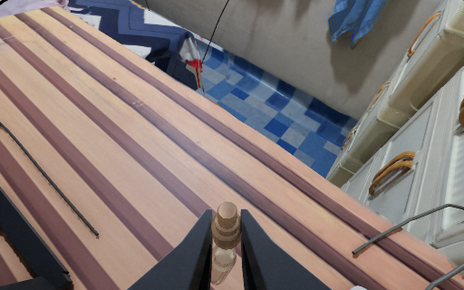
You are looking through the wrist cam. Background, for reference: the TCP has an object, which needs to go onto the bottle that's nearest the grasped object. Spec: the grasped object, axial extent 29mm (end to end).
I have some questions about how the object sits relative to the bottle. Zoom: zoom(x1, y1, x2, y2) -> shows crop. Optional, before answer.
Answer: zoom(170, 190, 270, 290)
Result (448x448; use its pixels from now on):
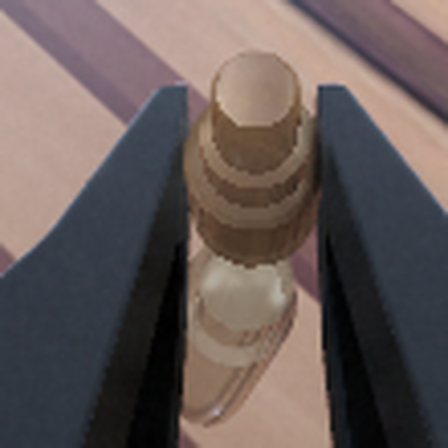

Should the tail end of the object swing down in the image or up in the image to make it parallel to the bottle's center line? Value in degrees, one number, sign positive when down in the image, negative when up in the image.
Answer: 2

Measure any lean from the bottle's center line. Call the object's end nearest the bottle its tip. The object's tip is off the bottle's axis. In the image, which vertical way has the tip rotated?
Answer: Down

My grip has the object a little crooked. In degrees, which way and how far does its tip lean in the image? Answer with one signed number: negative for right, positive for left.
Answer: -5°

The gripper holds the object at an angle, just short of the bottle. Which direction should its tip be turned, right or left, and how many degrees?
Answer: Left, 5 degrees

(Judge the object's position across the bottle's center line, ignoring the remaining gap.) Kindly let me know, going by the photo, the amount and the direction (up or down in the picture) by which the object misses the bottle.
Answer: Up, 6.7 mm

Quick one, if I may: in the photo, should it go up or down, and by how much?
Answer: Down, 6.7 mm

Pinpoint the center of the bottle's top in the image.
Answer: (246,277)

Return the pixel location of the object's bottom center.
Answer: (254,198)

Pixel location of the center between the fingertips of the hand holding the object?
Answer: (252,130)

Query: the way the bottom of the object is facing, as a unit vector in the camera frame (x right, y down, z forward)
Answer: [-0.02, 0.62, 0.78]

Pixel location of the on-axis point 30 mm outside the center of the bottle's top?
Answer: (276,195)

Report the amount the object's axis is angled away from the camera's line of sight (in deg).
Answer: 17

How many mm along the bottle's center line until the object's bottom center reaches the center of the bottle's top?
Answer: Unclear when looking along the axis: about 0 to 10 mm. A look from the side would help.

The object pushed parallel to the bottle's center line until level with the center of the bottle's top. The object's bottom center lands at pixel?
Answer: (250,213)

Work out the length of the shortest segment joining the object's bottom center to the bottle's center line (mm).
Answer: 6.7

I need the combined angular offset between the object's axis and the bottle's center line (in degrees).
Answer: 5
